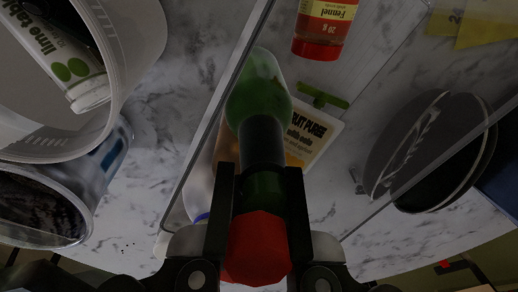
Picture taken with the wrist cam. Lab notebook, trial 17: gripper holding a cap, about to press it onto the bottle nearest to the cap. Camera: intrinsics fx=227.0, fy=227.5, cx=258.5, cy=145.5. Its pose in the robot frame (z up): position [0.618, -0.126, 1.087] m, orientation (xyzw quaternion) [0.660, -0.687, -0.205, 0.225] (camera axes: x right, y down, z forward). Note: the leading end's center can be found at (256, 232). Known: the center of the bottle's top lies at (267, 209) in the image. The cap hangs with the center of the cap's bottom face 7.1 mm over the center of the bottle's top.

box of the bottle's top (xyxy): [242, 191, 291, 224]
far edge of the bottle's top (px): (267, 224)
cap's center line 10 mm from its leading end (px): (257, 256)
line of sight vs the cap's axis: 50 deg
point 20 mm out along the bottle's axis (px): (271, 257)
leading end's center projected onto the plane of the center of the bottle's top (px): (256, 217)

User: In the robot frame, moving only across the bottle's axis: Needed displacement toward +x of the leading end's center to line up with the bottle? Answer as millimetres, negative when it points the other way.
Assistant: 5.0

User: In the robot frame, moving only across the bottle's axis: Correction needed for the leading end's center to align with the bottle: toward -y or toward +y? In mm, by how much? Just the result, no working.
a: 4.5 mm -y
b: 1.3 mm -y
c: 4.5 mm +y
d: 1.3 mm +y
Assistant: a

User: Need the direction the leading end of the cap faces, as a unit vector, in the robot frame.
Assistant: [-0.11, 0.00, -0.99]

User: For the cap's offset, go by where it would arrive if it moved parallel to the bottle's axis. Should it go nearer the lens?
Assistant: Yes

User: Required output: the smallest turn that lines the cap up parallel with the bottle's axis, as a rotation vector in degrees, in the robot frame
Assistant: [0, -6, 0]

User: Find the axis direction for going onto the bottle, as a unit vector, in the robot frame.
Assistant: [0.00, 0.00, -1.00]

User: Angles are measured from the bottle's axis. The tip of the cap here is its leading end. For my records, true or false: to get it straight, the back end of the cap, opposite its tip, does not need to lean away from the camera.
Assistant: False

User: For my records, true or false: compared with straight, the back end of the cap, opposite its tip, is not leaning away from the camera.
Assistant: True
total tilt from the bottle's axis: 6 deg
